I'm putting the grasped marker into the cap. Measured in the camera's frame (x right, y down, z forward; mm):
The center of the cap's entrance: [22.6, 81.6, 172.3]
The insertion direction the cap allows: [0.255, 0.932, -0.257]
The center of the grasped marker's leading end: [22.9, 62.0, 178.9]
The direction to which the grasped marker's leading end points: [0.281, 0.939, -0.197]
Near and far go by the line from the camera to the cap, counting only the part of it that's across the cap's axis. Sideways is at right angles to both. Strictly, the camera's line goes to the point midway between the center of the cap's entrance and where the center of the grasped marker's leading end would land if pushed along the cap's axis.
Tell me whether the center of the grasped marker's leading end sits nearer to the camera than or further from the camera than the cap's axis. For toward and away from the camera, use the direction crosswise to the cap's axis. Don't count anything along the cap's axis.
further
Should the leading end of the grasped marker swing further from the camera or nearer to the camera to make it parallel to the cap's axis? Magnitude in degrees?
nearer, 4 degrees
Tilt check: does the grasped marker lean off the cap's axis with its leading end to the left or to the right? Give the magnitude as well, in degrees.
right, 1 degree
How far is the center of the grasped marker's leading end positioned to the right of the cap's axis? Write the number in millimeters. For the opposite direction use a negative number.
5
